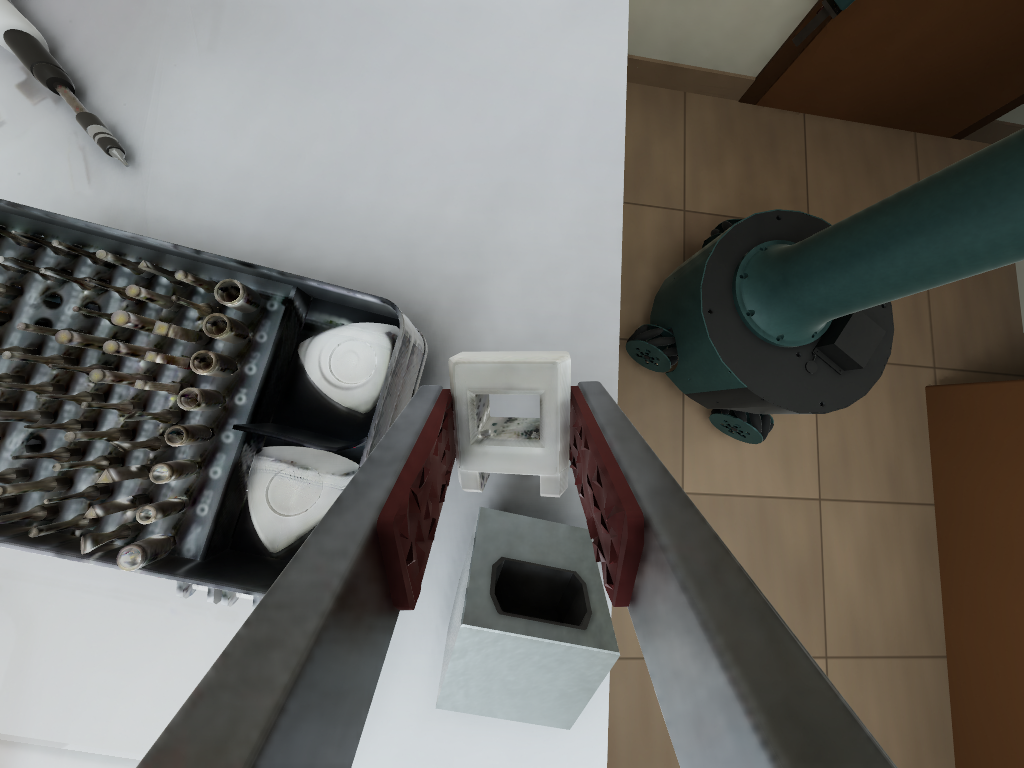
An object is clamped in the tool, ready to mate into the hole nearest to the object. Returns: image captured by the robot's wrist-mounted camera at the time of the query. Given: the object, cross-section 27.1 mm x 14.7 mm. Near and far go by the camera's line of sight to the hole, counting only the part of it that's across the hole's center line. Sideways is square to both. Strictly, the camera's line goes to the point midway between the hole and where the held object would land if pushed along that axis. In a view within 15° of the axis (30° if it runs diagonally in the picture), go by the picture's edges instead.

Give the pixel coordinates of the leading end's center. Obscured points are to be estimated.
(513, 485)

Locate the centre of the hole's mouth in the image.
(540, 590)

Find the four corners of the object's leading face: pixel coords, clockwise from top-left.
(469, 471), (566, 476), (566, 502), (456, 494)

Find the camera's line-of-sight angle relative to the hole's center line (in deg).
38

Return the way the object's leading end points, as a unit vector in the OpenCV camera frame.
[0.03, 0.97, 0.25]

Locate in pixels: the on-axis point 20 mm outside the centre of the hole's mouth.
(560, 545)

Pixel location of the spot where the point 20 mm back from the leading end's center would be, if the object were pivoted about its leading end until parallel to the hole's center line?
(535, 417)

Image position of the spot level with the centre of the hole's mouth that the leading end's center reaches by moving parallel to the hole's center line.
(482, 581)

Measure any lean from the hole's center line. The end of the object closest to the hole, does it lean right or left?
It leans right.

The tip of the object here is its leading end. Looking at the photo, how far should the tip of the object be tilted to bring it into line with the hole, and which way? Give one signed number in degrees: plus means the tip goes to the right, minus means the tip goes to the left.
-18°

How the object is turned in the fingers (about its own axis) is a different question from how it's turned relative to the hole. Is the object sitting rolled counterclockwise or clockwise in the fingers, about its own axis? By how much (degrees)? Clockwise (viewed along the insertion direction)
9 degrees clockwise

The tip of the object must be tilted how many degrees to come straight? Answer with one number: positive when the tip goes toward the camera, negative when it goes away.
-3°

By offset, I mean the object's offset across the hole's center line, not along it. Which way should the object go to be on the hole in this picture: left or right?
right

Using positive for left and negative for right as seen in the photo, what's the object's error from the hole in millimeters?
+16.9 mm

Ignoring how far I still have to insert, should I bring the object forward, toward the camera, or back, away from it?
I should bring it back.

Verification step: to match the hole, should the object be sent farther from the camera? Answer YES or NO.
YES

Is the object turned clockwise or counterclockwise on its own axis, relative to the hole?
Clockwise

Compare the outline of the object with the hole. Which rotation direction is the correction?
Counterclockwise

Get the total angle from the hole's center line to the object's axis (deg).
18
